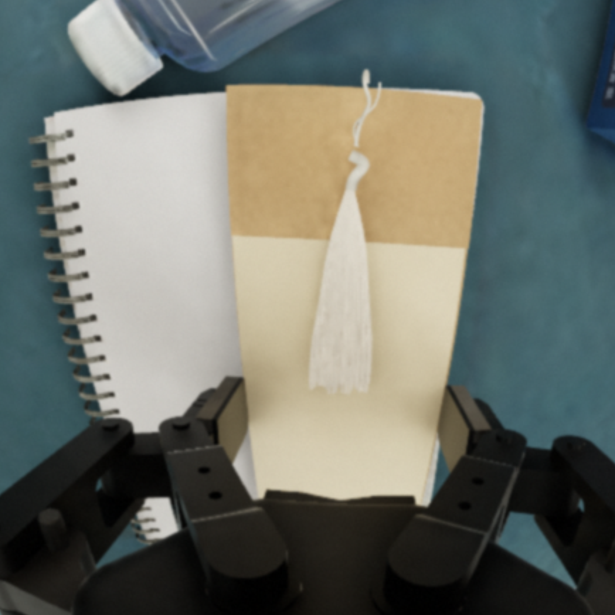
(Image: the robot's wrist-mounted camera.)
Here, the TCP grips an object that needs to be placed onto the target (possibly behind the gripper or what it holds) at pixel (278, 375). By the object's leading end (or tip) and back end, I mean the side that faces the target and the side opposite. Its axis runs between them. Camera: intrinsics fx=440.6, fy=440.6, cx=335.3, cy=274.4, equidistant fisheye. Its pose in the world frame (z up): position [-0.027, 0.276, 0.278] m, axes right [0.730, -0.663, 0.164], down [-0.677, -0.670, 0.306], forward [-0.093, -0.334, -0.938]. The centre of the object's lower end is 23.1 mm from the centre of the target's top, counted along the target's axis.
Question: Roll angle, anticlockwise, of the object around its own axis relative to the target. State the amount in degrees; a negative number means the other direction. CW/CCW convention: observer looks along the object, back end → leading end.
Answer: -1

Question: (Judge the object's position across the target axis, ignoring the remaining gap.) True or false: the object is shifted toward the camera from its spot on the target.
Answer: False

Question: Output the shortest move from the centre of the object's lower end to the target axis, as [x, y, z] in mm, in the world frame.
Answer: [-15.7, 14.6, 0.0]

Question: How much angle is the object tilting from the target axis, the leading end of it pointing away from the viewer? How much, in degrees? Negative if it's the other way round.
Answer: -2

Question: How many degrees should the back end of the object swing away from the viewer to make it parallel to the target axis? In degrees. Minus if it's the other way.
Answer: -2
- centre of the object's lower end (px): (343, 404)
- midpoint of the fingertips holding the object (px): (343, 408)
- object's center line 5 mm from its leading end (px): (343, 413)
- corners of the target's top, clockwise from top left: (53, 102), (482, 94), (430, 524), (149, 547)
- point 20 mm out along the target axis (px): (281, 404)
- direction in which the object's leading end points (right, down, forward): [0.05, -0.37, 0.93]
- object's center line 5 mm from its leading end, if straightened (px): (346, 412)
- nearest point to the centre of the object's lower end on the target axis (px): (282, 409)
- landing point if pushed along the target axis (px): (333, 371)
